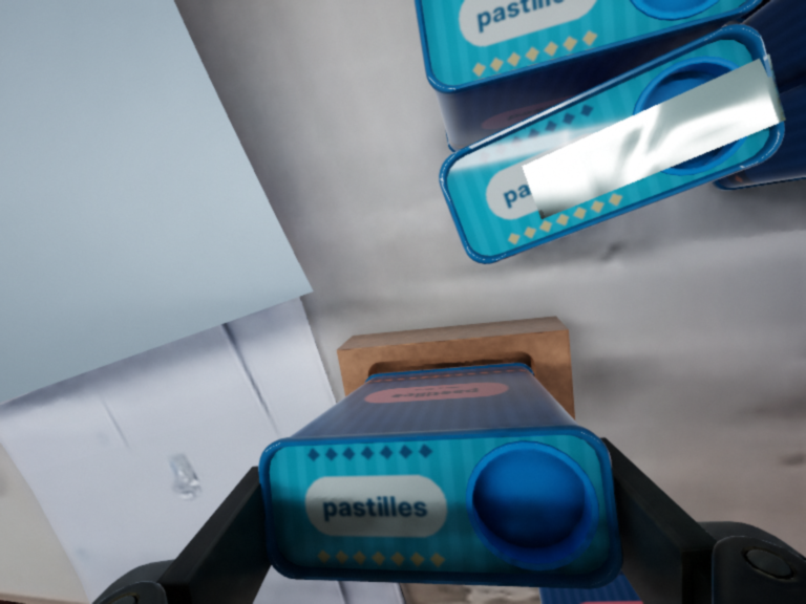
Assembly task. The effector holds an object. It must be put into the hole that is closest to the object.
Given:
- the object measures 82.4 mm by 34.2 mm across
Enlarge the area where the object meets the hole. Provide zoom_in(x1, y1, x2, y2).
zoom_in(260, 214, 650, 604)
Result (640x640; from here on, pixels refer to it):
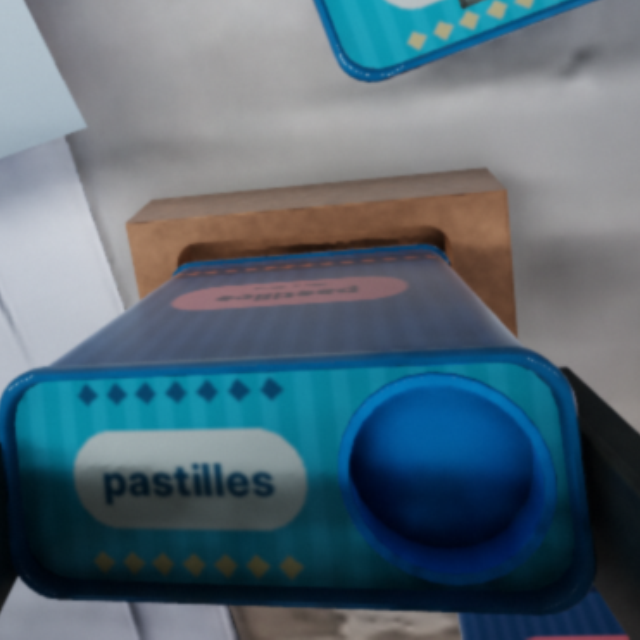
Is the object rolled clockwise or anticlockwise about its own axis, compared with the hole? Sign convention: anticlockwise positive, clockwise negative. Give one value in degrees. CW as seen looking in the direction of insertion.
0
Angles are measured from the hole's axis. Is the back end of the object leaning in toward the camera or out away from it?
toward
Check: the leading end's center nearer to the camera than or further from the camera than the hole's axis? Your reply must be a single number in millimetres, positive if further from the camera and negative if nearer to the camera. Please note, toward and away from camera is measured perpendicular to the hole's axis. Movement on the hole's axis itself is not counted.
-0.9
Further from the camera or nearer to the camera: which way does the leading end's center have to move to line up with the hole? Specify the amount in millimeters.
further, 0.9 mm
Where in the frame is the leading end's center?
(309, 310)
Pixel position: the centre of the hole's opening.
(312, 291)
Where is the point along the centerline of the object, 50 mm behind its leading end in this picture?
(294, 372)
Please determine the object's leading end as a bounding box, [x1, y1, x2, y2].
[173, 242, 457, 373]
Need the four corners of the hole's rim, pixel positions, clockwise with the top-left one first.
(173, 244), (450, 223), (460, 341), (192, 351)
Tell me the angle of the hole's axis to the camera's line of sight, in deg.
26 deg
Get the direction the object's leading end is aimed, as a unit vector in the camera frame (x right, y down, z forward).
[0.19, 0.02, 0.98]
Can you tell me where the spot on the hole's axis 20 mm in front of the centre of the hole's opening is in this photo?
(308, 322)
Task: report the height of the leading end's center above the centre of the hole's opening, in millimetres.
14.2 mm
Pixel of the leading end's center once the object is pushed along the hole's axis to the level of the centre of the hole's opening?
(312, 289)
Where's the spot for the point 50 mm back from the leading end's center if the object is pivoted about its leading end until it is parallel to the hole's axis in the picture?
(293, 420)
